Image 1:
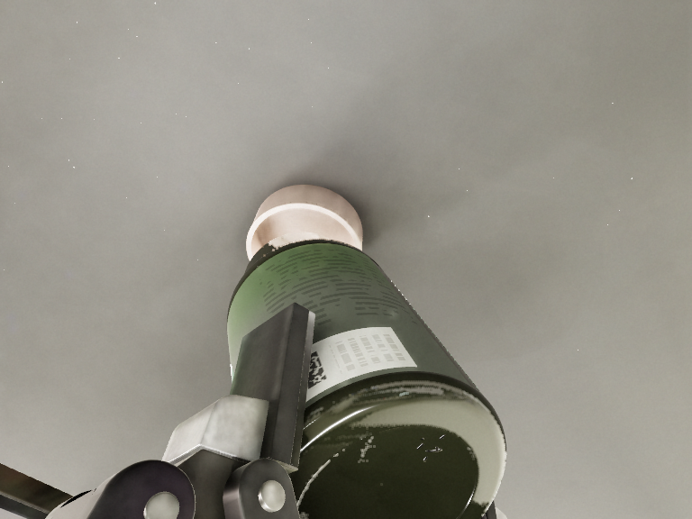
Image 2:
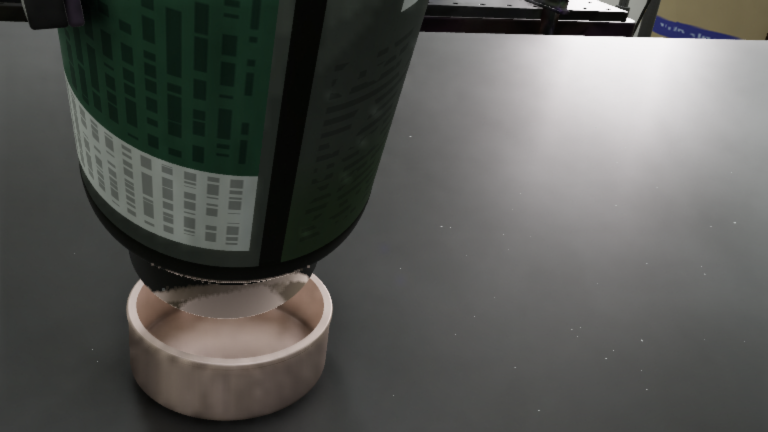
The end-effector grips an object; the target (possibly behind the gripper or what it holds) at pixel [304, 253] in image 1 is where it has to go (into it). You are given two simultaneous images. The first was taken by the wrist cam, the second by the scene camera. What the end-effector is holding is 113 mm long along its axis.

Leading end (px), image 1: (298, 283)
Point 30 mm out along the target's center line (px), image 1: (294, 297)
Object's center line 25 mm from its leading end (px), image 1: (310, 312)
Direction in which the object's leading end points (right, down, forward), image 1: [-0.27, -0.40, 0.88]
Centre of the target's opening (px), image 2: (232, 301)
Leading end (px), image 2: (226, 238)
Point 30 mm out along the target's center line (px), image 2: (234, 201)
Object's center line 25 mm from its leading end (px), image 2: (231, 173)
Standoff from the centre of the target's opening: 19 mm
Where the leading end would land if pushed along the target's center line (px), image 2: (225, 299)
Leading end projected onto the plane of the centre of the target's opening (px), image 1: (304, 256)

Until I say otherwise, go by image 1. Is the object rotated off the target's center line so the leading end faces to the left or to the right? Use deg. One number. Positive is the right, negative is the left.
-15

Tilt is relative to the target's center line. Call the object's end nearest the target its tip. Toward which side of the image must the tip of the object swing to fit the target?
Right

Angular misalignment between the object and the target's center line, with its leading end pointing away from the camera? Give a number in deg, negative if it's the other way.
+18

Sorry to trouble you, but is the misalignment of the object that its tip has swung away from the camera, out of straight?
Yes

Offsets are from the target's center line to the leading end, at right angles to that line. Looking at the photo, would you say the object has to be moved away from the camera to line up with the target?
No

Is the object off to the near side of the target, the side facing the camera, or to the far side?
far

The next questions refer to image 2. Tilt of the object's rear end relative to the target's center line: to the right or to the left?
Right

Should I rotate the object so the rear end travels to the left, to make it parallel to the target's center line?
Yes

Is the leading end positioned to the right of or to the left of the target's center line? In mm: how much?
2 mm left
